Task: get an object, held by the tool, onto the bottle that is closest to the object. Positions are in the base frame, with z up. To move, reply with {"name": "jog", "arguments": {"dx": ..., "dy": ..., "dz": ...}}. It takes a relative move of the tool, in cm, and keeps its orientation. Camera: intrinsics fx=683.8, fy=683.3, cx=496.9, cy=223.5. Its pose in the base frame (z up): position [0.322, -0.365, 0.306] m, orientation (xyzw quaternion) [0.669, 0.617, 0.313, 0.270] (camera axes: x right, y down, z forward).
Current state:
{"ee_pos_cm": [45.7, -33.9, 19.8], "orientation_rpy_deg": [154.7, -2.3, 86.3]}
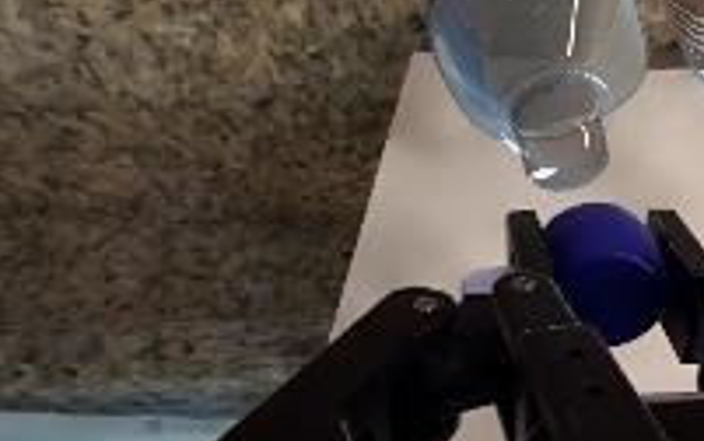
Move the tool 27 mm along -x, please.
{"name": "jog", "arguments": {"dx": -2.7, "dy": 0.0, "dz": 0.0}}
